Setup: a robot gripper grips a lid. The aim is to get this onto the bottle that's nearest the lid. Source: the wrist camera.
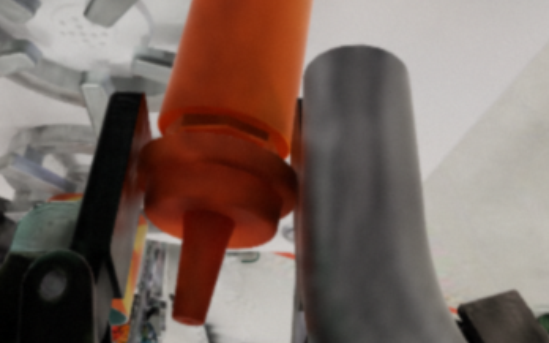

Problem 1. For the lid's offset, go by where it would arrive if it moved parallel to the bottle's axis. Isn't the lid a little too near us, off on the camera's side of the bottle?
Yes

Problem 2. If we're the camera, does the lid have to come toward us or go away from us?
away from us
